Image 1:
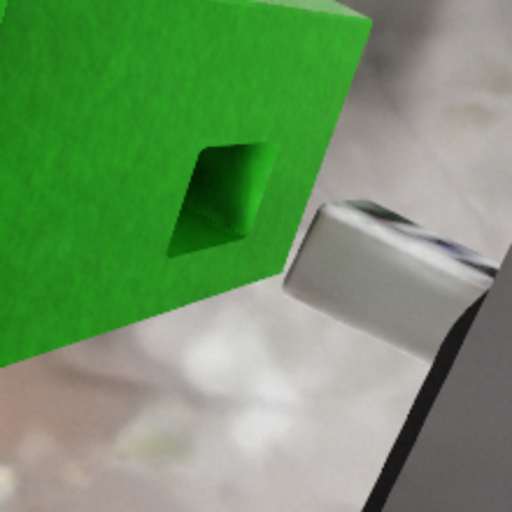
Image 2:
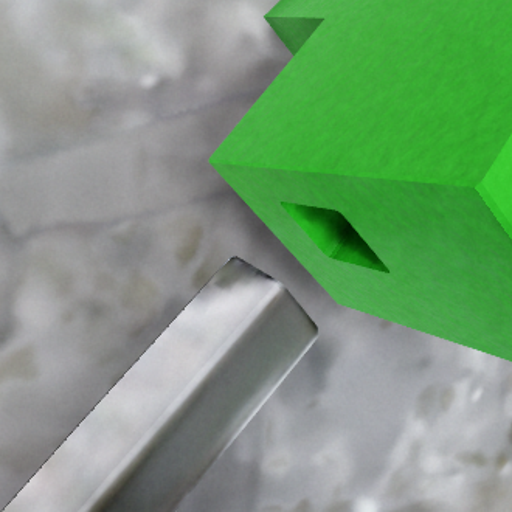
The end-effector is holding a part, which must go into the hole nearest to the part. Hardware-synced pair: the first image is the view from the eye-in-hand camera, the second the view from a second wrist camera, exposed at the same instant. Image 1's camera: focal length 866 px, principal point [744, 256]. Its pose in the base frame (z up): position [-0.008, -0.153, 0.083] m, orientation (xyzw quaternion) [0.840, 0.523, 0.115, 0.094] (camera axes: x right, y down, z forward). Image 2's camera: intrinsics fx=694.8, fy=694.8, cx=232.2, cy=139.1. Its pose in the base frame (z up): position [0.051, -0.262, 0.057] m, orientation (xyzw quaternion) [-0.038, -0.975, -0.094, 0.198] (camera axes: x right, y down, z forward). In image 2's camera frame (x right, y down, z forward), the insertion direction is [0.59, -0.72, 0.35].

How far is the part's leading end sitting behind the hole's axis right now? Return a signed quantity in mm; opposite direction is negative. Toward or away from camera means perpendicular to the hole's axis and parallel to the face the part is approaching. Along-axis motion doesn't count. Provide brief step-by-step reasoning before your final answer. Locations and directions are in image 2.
Image 2: leading end at [277, 291], hole at [333, 236]
Image 1: leading end at [320, 241], hole at [226, 196]
Let g be the gap along the axis, d the offset away from image 2's camera, and s the offset to the right in image 2
s ≈ -2.3 mm
In image 2 it looks 13.5 mm out along the axis: 0.94 g + 0.33 d = 13.5
In image 1 it looks -0.2 mm across the axis (down is positive): -0.87 d - 0.5 s = -0.2
Solving: g = 13.8 mm, d = 1.6 mm
So: 1.6

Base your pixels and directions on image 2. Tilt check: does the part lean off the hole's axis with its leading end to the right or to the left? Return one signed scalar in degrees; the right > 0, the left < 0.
5

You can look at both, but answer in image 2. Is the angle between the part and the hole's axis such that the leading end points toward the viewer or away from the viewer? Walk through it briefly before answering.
If it were straight, the part would be seen about 77° from end-on
It's seen about 81° from end-on
Its rear end leans 81 - 77 = 4° away from the viewer, so its leading end points toward the viewer
So: Toward

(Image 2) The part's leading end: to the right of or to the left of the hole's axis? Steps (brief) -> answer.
Leading end at [277, 291], hole at [333, 236]
Gap along the axis ≈ 13.7 mm
Pushed straight in, it lands at [320, 230]
Its miss has a component of 13.3 px to the left
Scale that way ≈ 5.67 px/mm
Offset = 13.3 / 5.67 = 2.3 mm
So: Left

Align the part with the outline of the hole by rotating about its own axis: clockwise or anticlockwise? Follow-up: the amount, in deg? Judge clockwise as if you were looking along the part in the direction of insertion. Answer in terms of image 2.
Anticlockwise, 8°
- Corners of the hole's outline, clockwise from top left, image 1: [200, 147], [282, 140], [247, 238], [163, 259]
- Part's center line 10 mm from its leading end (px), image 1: [384, 272]
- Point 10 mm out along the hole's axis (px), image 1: [288, 227]
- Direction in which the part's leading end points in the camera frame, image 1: [-0.89, -0.45, -0.11]
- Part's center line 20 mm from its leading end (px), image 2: [198, 382]
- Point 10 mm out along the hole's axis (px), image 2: [301, 280]
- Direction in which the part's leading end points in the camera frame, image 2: [0.67, -0.69, 0.27]
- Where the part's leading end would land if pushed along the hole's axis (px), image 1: [236, 200]

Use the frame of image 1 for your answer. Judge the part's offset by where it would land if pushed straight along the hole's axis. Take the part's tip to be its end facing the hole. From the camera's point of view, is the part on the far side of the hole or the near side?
The far side

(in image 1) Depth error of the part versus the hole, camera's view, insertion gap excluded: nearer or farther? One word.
farther
